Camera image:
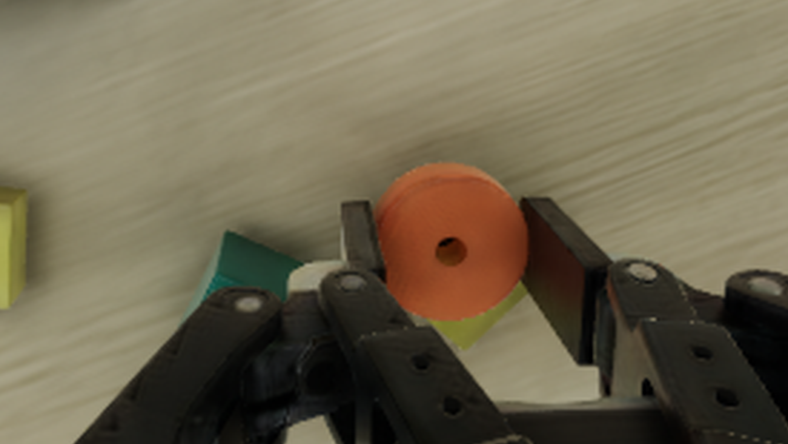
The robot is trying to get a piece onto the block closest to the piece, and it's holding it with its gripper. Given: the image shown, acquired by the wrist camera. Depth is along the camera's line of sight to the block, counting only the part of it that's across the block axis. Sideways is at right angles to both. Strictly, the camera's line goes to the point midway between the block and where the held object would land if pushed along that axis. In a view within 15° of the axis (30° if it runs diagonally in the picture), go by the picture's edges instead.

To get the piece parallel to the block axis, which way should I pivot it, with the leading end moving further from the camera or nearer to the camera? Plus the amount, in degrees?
1° nearer

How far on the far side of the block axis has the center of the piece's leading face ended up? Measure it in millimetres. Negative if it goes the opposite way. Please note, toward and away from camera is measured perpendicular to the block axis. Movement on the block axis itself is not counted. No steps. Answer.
-16.8

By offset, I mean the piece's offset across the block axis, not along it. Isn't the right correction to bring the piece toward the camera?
No

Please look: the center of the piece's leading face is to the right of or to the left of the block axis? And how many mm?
0.6 mm left
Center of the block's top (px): [467, 279]
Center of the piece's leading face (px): [442, 232]
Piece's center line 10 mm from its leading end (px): [451, 250]
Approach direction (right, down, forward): [-0.02, -0.22, 0.98]
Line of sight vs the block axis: 32°
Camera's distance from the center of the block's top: 18.6 cm
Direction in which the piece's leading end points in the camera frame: [-0.02, -0.19, 0.98]
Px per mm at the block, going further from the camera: 3.5
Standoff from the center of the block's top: 3.6 mm
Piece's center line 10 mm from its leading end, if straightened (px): [451, 251]
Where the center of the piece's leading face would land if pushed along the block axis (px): [439, 225]
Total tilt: 1°
